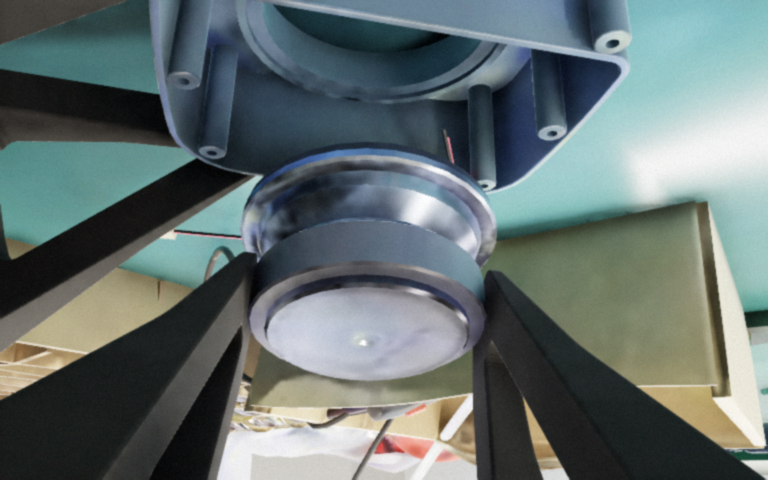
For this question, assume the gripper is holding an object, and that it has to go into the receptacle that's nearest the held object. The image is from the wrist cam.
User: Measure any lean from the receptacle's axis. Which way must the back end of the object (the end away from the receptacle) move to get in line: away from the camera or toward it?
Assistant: Away from the camera

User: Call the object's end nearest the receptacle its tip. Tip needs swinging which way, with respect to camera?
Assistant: Toward the camera.

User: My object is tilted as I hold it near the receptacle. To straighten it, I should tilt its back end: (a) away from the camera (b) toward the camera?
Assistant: a

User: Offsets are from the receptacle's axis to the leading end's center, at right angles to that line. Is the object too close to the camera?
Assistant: No.

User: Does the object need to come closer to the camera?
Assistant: Yes.

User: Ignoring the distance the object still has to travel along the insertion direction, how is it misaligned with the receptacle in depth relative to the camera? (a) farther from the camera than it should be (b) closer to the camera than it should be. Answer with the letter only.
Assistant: a
